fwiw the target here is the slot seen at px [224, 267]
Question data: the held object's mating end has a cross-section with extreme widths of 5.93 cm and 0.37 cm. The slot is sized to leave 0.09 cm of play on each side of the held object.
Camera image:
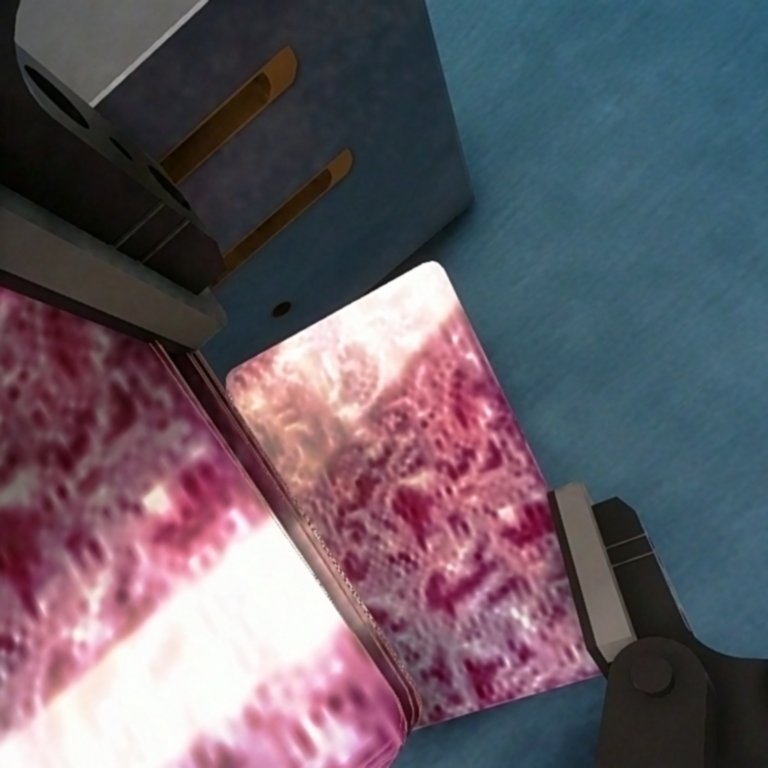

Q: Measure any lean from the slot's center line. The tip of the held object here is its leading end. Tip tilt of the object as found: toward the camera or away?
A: As found, the tip is tilted 11.8° toward the camera.
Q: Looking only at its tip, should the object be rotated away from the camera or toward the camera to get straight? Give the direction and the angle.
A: Away from the camera, 11.8°
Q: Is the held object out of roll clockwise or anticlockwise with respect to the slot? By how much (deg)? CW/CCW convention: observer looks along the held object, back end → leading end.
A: Anticlockwise, 9.1 degrees
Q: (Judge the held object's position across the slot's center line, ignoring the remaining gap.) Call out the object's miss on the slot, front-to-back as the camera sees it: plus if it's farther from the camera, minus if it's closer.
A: +9 mm
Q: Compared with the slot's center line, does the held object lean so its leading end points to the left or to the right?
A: Right
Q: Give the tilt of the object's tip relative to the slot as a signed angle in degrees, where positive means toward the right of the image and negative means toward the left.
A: +13.0°
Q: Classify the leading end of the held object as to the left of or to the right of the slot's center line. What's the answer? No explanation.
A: Right
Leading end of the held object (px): (321, 321)
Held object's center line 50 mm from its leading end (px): (413, 534)
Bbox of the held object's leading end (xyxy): [224, 256, 435, 376]
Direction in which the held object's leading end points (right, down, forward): [-0.40, -0.91, 0.13]
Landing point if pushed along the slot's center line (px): (275, 260)
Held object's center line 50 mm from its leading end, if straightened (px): (461, 506)
